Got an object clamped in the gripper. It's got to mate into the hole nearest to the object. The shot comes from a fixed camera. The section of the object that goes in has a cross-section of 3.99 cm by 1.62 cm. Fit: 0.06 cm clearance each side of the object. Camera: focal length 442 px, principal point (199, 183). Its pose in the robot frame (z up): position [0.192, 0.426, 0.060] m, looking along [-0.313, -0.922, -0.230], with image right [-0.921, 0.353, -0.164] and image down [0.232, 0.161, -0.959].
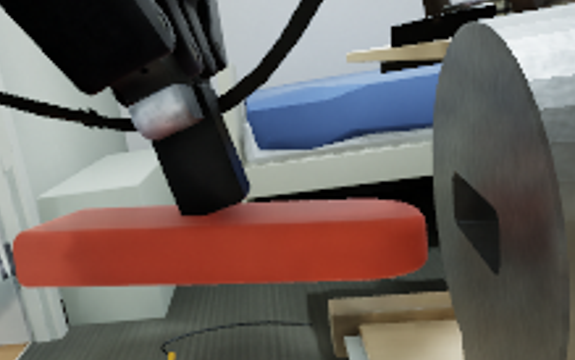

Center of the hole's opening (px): (472, 217)
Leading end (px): (424, 233)
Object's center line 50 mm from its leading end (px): (244, 238)
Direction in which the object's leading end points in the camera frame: [0.95, -0.07, -0.30]
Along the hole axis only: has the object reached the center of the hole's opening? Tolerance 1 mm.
No
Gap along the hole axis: 12.7 mm
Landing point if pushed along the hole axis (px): (477, 230)
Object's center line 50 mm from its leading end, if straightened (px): (244, 242)
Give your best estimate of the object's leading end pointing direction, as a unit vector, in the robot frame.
[-0.80, 0.60, -0.02]
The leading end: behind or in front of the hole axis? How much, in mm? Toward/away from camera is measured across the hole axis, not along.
Unclear from this view: somewhere between 9.0 mm in front and 2.0 mm behind. I'd look again from closer, or from another side.
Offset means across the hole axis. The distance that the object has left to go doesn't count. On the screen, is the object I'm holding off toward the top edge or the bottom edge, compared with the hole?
bottom
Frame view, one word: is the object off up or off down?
down
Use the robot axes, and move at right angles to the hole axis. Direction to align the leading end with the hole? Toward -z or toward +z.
+z
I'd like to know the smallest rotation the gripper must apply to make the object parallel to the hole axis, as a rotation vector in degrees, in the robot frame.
[1, 1, 0]
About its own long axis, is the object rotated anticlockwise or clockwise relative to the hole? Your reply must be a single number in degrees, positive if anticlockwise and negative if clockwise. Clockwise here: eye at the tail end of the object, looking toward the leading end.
8
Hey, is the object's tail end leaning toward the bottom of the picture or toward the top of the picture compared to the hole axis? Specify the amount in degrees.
Up, 1 degree
